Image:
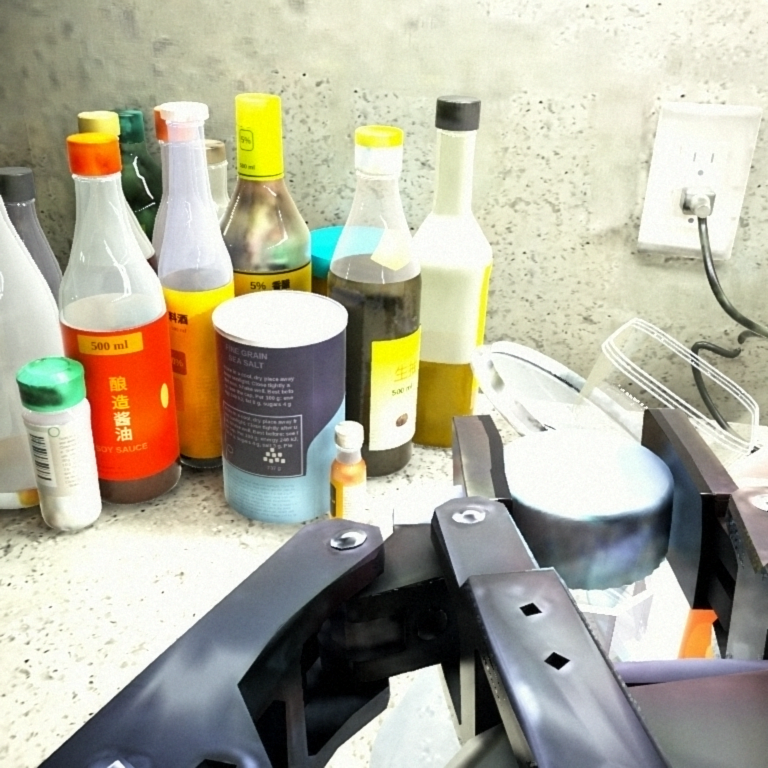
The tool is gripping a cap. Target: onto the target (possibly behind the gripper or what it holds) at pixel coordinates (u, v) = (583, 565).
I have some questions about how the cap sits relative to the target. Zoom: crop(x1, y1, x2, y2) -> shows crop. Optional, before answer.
crop(430, 390, 710, 670)
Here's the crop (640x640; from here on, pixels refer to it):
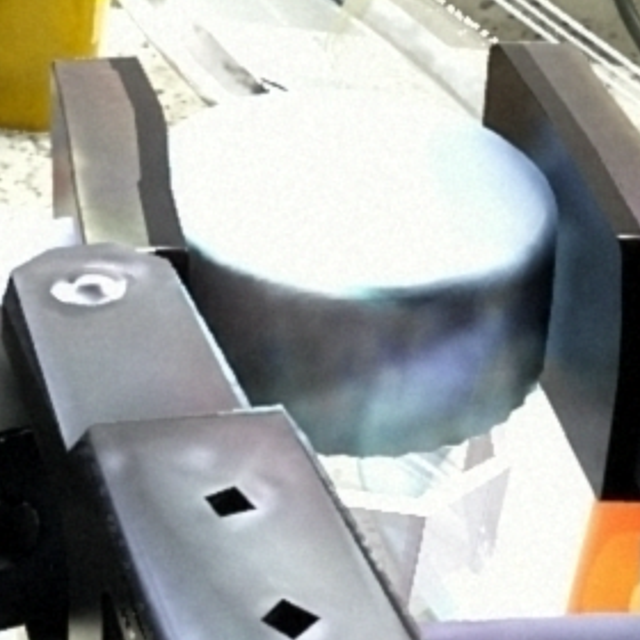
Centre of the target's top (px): (350, 401)
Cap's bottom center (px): (333, 333)
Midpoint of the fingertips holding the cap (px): (299, 156)
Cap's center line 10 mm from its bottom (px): (340, 228)
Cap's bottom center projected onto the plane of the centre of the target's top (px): (322, 399)
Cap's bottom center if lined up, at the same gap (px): (361, 336)

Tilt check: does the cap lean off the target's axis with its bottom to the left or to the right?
Right

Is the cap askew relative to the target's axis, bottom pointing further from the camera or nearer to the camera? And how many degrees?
Nearer, 1°

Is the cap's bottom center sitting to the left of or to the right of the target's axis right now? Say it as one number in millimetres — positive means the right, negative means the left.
-2

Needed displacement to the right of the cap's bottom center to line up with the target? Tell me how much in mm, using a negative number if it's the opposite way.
2
